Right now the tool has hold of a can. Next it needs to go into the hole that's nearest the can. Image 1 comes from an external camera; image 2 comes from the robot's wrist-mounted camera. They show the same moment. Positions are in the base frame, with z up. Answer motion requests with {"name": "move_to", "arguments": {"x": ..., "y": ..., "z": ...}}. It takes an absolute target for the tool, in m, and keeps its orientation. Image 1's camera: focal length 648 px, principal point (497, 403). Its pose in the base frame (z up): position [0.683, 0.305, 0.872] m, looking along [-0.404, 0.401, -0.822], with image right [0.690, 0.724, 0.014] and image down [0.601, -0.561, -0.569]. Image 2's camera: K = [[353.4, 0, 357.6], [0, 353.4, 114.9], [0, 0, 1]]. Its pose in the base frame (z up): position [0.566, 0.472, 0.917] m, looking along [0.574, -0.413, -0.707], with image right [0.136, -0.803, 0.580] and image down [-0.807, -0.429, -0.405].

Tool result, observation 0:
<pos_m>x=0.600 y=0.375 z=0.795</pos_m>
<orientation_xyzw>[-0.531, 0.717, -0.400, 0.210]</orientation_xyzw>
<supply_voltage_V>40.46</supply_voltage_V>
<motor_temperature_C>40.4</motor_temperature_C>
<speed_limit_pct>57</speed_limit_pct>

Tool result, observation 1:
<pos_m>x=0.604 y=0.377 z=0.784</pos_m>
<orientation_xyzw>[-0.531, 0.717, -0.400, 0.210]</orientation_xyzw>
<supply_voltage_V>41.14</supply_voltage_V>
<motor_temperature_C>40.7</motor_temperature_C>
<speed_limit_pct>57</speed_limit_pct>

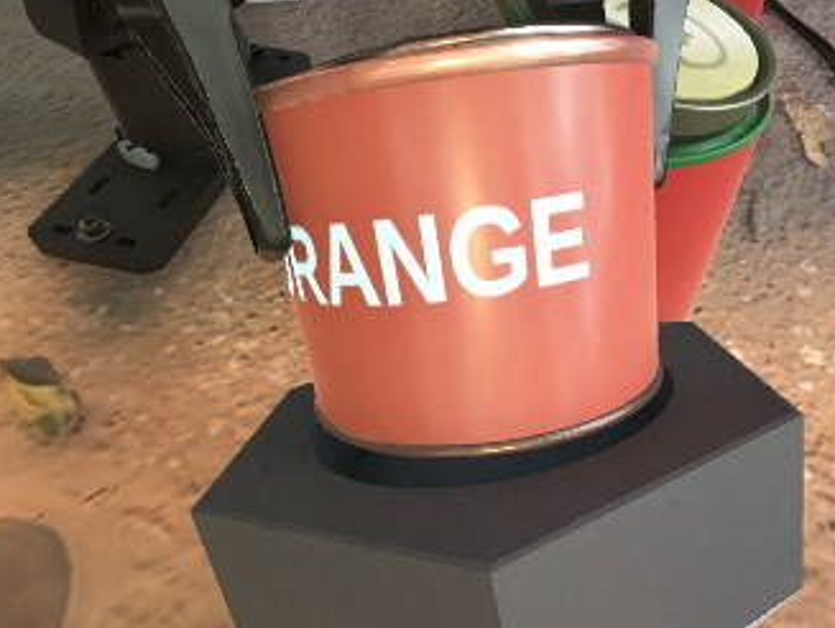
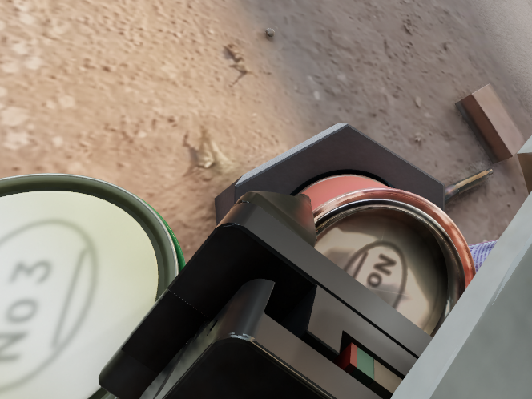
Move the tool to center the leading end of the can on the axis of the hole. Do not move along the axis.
{"name": "move_to", "arguments": {"x": 0.604, "y": 0.377, "z": 0.784}}
